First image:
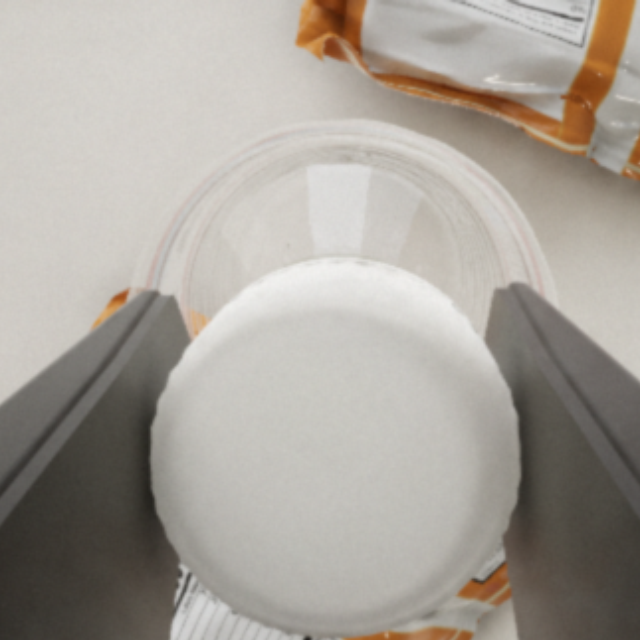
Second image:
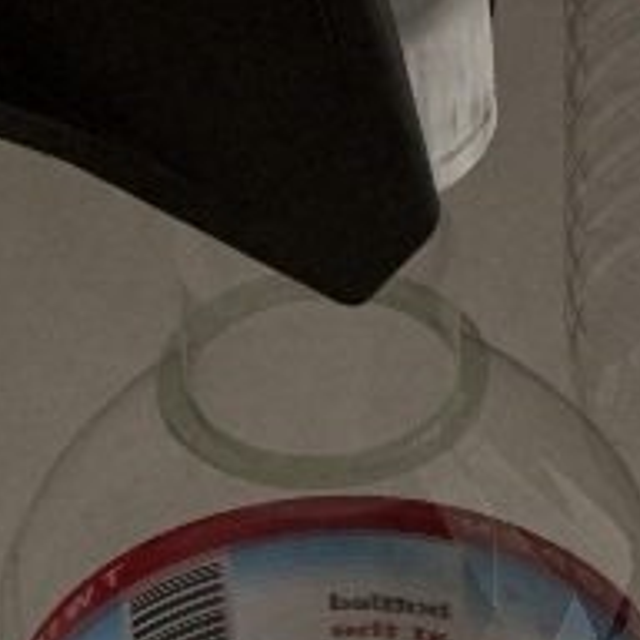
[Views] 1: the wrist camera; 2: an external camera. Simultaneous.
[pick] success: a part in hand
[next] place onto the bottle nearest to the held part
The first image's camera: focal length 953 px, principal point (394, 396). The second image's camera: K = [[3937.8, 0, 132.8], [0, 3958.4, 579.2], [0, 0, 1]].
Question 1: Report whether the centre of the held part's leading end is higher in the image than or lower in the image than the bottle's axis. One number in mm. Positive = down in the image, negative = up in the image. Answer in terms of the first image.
-1.6
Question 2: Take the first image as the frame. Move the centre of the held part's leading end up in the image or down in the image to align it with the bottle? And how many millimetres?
Down, 1.6 mm
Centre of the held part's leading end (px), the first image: (340, 420)
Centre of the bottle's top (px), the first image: (341, 381)
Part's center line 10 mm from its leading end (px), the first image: (338, 452)
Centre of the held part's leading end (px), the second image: (325, 121)
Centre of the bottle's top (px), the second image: (321, 367)
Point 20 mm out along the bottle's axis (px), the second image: (311, 183)
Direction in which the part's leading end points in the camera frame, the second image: [0.10, 0.75, 0.65]
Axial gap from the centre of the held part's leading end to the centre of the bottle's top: 26.7 mm
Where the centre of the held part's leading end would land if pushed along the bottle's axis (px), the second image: (339, 371)
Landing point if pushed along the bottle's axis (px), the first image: (343, 367)
